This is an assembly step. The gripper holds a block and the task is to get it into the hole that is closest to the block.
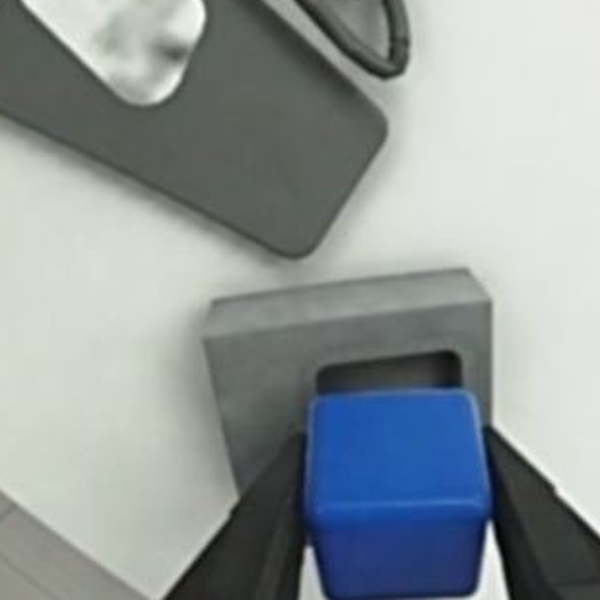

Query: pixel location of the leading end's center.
(393, 441)
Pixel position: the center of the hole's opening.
(393, 421)
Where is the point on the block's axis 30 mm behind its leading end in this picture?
(398, 532)
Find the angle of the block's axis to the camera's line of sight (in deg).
46.6°
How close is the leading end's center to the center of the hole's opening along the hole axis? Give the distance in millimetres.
18.1 mm
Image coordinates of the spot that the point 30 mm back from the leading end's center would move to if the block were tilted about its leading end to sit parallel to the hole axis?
(412, 508)
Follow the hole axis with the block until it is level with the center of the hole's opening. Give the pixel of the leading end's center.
(384, 409)
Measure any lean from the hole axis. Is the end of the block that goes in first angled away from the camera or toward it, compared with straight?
toward
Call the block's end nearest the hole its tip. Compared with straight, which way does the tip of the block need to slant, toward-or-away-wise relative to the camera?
Away from the camera
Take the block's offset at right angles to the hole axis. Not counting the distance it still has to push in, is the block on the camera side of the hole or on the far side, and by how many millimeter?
On the camera side, 4.7 mm.
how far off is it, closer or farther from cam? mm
closer, 4.7 mm
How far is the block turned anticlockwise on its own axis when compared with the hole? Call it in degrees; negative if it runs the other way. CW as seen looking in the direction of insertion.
-1.4
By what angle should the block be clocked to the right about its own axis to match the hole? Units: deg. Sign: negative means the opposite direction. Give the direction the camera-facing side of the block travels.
-1.4
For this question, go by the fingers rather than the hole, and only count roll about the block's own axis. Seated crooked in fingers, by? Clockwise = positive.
+1.9°
